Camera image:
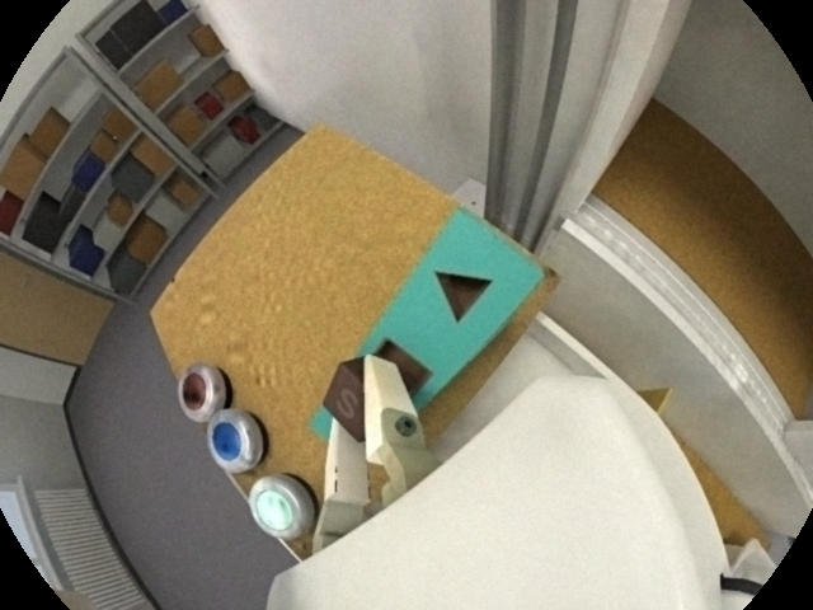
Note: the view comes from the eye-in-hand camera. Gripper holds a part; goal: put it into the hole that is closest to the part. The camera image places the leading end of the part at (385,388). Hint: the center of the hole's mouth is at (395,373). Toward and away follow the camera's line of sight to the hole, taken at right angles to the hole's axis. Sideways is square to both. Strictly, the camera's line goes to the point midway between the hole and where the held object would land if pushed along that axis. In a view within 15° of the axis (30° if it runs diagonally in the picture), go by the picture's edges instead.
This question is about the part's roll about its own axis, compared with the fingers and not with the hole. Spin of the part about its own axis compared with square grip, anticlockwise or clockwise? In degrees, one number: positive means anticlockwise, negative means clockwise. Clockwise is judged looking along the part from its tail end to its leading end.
7
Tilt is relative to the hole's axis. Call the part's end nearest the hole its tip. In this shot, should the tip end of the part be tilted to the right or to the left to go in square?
It should be tilted to the left.
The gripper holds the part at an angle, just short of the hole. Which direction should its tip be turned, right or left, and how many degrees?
Left, 19 degrees
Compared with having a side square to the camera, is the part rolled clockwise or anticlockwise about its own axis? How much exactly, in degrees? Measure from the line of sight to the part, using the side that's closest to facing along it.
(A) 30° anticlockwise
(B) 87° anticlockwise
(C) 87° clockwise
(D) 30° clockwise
A
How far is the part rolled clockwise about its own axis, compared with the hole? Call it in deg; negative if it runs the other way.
-10
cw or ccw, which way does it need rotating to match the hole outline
cw
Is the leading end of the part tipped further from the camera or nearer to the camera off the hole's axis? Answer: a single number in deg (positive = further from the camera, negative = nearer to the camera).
6
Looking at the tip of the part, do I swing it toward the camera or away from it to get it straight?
Toward
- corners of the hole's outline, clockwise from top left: (386,338), (431,373), (402,404), (361,372)
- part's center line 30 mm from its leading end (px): (350,403)
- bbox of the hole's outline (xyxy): [361, 338, 431, 404]
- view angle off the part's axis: 40°
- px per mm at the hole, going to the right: 1.6
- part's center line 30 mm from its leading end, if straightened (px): (363,420)
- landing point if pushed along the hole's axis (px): (395,374)
